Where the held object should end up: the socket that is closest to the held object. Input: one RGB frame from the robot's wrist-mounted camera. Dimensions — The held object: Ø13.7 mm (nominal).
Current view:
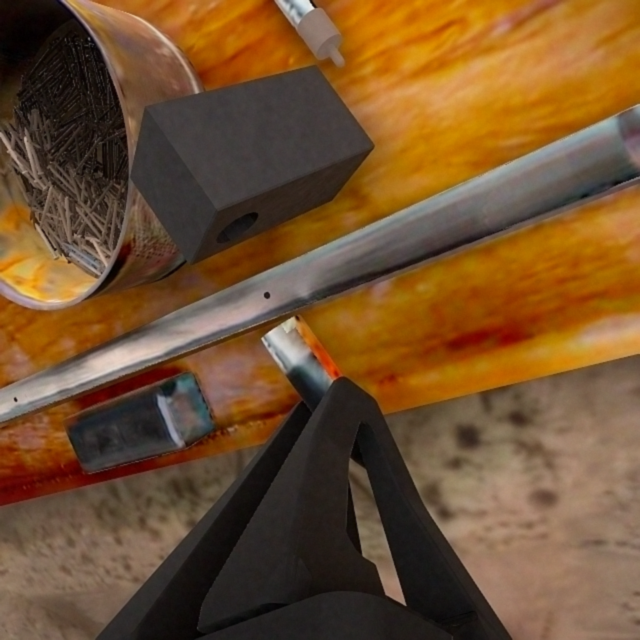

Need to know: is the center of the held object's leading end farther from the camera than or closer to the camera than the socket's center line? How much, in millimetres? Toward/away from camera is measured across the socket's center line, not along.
farther, 4.5 mm
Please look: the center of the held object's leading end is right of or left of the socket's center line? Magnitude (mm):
left, 6.1 mm
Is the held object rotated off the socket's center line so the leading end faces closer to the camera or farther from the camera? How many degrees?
farther, 1°
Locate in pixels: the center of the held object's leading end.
[279, 326]
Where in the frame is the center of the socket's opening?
[237, 228]
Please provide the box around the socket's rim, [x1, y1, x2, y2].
[216, 212, 258, 243]
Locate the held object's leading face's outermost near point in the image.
[277, 324]
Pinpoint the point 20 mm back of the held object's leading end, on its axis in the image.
[319, 383]
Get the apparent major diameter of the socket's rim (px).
50 px
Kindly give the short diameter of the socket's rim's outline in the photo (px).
15 px
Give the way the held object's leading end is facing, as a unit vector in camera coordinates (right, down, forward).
[-0.57, -0.82, 0.08]
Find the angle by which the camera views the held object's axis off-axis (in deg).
84°
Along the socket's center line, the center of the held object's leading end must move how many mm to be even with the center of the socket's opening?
29.5 mm
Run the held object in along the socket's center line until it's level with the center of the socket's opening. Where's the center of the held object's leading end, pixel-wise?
[222, 243]
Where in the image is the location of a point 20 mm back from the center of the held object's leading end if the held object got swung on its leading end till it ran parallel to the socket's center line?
[319, 383]
